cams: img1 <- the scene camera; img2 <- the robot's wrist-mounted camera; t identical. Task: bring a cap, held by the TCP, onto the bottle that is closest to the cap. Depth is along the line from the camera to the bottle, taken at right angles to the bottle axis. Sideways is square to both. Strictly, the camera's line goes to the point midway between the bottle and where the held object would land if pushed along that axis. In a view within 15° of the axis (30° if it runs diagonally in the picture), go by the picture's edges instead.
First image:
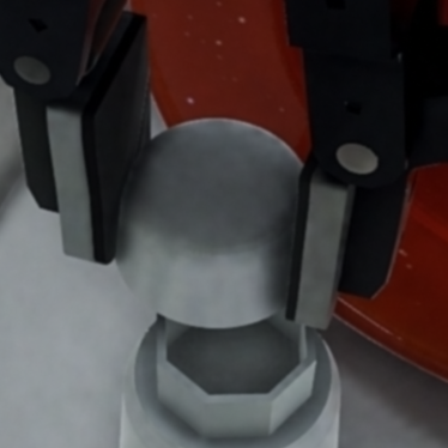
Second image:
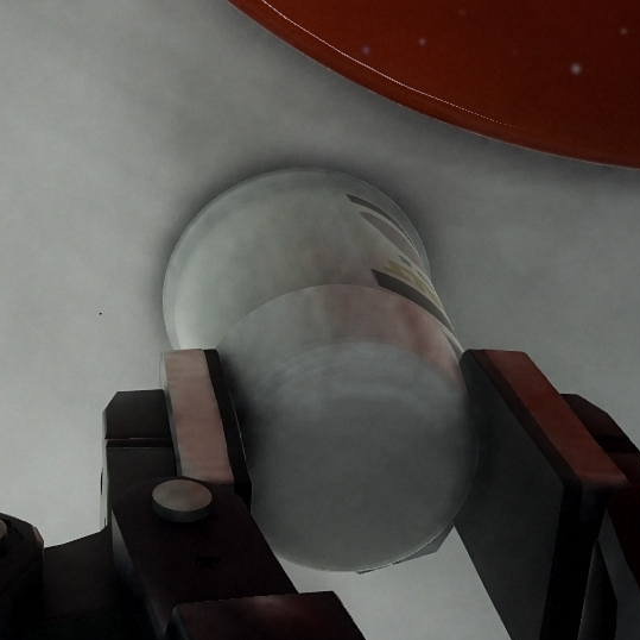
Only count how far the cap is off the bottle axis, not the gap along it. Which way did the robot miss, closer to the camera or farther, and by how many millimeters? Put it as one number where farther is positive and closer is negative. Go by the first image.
+14 mm

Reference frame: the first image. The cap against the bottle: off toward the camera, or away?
away

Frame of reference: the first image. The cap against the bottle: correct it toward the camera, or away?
toward the camera

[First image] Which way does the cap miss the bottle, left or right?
left

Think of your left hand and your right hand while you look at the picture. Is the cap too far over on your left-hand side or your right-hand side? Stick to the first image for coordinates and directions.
It's too far over on the left-hand side.
